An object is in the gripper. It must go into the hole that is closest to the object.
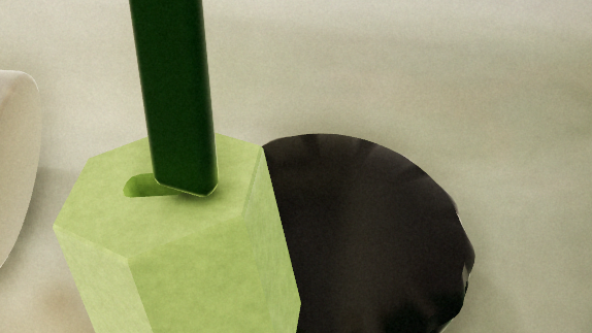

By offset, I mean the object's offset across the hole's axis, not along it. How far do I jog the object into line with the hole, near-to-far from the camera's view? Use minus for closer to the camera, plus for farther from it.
+3.8 mm
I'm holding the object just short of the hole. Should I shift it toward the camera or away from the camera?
I should shift it away from the camera.
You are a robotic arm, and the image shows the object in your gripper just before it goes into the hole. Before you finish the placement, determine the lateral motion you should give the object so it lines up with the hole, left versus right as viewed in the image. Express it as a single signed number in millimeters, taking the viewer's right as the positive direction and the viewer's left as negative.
-3.7 mm
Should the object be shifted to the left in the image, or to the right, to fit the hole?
It should be shifted to the left.
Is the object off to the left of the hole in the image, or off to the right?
It's off to the right.
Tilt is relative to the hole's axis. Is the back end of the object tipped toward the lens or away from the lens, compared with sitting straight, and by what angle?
Toward the lens, 5°
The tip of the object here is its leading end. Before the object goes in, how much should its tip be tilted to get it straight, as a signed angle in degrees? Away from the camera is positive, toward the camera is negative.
-5°
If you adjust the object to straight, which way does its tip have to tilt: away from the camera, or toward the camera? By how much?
Toward the camera, 5 degrees
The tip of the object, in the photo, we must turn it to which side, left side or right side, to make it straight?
right
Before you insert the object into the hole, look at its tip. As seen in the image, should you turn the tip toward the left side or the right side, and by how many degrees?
The right side, 8 degrees
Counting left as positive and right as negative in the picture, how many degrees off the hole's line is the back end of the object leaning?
-8°
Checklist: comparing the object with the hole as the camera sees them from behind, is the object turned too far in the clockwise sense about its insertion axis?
Yes
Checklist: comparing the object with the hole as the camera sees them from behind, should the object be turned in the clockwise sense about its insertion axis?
No
